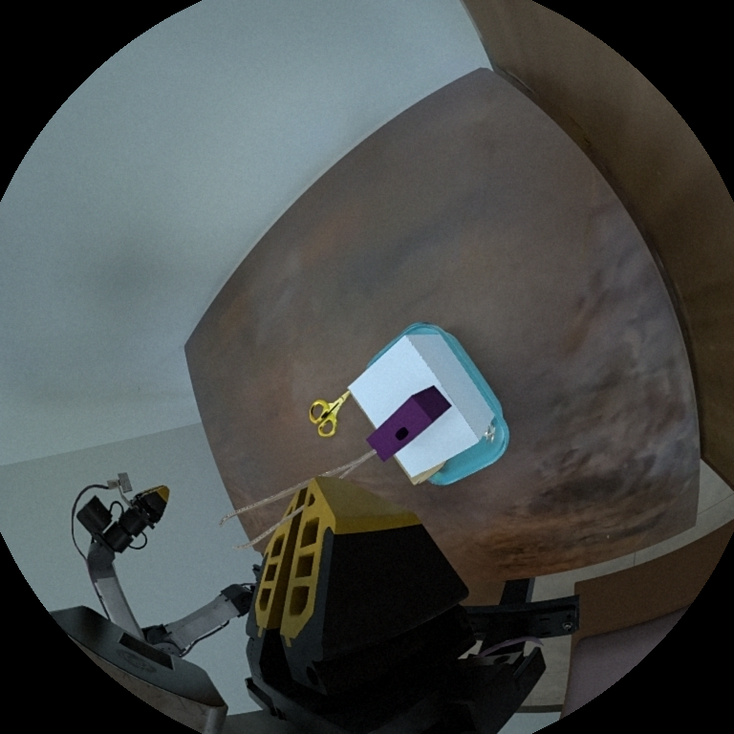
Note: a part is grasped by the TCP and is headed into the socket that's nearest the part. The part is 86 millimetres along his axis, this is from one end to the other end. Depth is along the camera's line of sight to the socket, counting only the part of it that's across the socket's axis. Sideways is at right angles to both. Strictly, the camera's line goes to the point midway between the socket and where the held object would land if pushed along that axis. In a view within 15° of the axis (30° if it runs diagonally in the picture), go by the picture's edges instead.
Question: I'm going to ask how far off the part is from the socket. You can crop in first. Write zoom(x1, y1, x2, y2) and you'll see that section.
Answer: zoom(320, 400, 420, 500)
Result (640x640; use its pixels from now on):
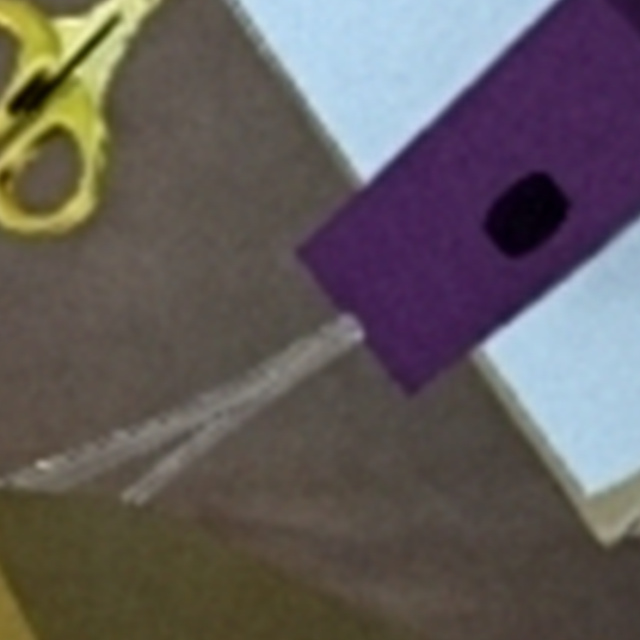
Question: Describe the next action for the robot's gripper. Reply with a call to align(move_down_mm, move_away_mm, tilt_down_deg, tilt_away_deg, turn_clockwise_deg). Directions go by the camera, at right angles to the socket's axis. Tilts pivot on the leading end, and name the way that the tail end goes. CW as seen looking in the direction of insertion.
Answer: align(0.1, -3.8, 0, -1, 0)
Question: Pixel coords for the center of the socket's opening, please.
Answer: [526, 215]
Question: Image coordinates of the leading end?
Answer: [348, 330]
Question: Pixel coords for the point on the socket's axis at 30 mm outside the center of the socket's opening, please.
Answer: [350, 331]
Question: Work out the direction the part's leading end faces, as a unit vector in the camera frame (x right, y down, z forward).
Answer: [0.57, -0.12, 0.82]
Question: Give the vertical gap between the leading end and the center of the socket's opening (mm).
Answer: 25.5 mm
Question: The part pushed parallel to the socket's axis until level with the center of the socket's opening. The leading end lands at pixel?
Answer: [496, 233]
